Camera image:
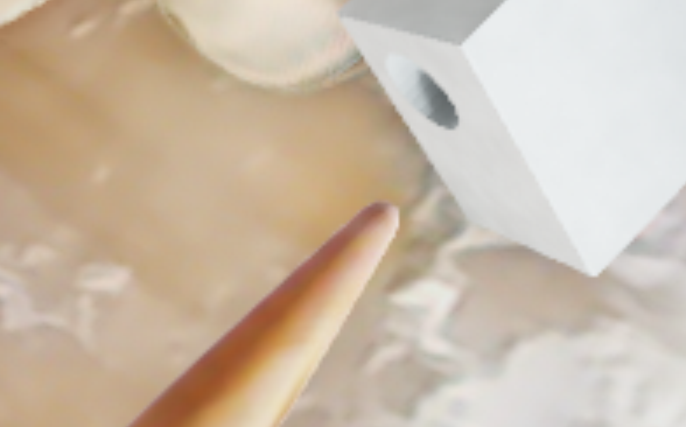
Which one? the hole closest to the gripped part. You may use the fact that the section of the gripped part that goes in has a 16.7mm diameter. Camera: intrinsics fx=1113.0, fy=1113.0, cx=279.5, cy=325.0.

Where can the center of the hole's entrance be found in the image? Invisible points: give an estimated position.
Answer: (422, 92)

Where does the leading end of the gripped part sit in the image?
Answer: (390, 207)

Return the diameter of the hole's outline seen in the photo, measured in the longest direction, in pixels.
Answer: 98 px

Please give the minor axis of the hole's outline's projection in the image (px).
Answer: 33 px

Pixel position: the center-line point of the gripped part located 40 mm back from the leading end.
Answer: (245, 383)

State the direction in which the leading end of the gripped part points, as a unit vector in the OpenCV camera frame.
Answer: [0.61, -0.74, 0.28]

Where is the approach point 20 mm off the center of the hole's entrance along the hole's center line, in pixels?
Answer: (343, 170)

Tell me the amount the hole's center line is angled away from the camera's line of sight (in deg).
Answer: 71°

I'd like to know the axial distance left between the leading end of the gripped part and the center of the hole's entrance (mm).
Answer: 19.6 mm

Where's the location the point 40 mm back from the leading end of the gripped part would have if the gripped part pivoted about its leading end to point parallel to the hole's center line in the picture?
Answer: (224, 372)

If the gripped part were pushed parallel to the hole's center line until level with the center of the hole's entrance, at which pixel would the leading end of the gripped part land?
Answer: (468, 128)

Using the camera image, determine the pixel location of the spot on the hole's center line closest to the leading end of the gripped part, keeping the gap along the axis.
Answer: (344, 169)

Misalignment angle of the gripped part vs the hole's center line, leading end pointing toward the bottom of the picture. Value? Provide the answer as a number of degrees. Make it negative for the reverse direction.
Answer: -5

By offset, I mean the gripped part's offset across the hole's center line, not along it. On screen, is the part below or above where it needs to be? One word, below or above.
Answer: below

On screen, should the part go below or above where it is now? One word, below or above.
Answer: above

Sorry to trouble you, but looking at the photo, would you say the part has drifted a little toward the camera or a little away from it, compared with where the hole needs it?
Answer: toward

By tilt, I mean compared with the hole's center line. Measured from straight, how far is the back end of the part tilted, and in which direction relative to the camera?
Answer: 10°, toward the camera

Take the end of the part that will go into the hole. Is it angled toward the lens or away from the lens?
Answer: Away from the lens
